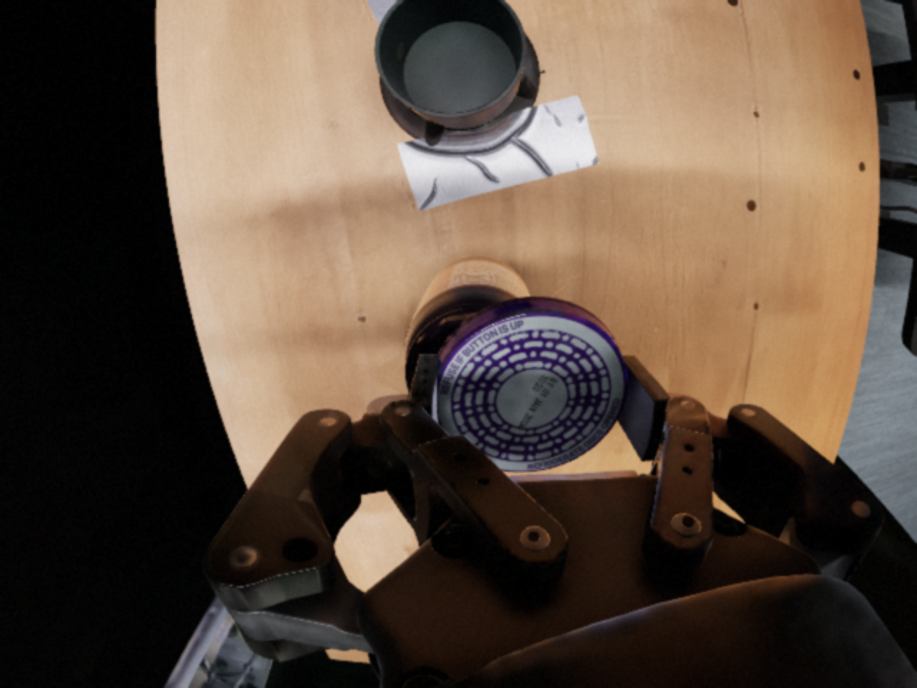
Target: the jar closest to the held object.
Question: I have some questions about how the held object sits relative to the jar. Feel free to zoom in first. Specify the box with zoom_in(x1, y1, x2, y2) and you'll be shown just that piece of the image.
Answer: zoom_in(240, 120, 680, 560)
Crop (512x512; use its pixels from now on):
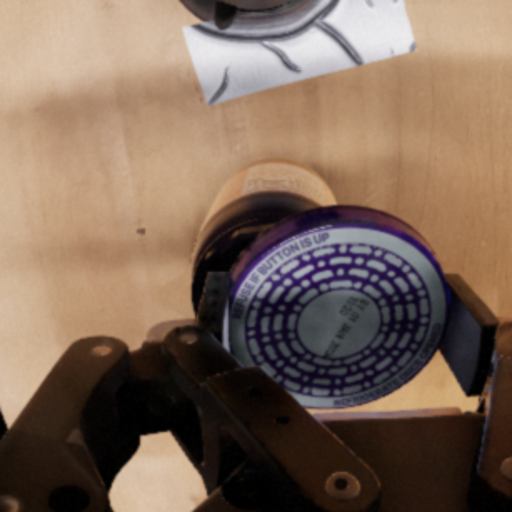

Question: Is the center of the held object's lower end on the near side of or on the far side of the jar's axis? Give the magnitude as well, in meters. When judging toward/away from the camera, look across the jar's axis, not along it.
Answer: near side, 0.0138 m

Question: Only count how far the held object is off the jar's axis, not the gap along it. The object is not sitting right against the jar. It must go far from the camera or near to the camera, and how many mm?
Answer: Far from the camera, by 13.8 mm.

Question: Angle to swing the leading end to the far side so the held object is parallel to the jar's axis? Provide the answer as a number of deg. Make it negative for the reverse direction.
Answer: 9

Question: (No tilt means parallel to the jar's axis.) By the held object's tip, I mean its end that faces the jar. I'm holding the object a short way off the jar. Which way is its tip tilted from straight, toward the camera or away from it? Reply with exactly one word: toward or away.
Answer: toward

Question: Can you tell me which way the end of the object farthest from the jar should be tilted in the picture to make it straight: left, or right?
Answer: Left

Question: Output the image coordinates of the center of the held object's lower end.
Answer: (335,309)

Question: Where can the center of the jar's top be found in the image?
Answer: (272,306)

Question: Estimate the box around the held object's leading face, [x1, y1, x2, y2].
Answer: [221, 203, 444, 392]

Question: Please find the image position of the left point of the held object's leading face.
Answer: (222,319)

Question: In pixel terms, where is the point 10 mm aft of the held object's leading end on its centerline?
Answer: (340,329)

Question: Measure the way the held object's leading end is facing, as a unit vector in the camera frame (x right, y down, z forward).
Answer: [-0.01, -0.48, 0.88]
